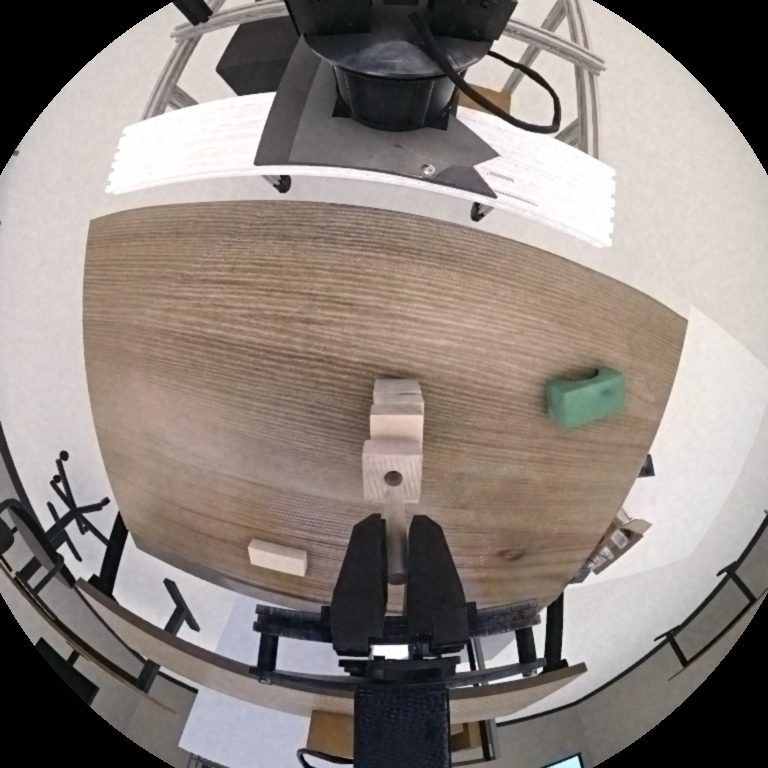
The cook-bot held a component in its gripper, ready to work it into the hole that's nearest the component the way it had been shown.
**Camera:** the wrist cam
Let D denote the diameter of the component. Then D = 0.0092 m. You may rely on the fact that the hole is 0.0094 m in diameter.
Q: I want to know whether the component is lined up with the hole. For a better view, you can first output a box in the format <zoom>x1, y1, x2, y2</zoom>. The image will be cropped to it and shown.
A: <zoom>360, 460, 480, 580</zoom>
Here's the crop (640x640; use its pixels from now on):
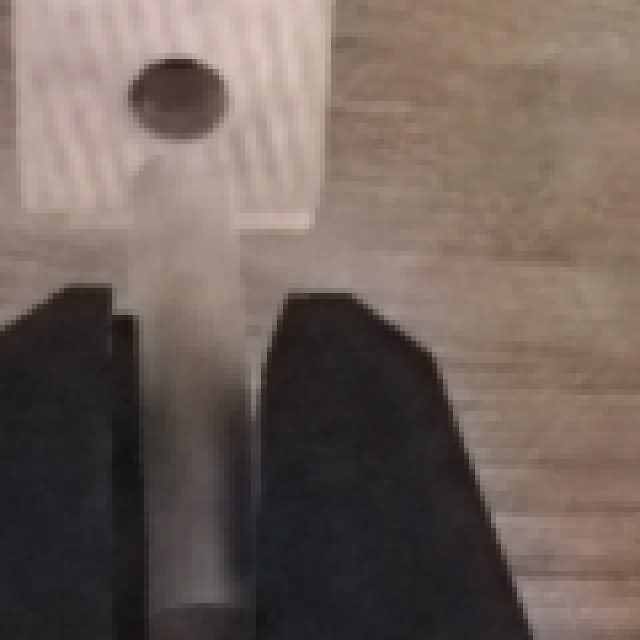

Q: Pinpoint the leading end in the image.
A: (181, 185)

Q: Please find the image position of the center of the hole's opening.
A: (178, 102)

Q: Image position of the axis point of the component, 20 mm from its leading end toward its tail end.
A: (189, 350)

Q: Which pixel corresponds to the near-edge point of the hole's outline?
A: (178, 61)

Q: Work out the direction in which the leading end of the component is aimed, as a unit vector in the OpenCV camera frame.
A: [0.00, -0.37, 0.93]

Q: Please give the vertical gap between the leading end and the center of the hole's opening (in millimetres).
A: 13

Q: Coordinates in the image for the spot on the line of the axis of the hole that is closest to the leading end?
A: (179, 184)

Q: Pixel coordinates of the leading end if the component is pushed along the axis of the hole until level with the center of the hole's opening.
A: (180, 103)

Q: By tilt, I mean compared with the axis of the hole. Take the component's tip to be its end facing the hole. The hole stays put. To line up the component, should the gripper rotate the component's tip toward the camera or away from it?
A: Rotate the tip 4.9° away from the camera.

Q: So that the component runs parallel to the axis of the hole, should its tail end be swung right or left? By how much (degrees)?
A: 1.5 deg left
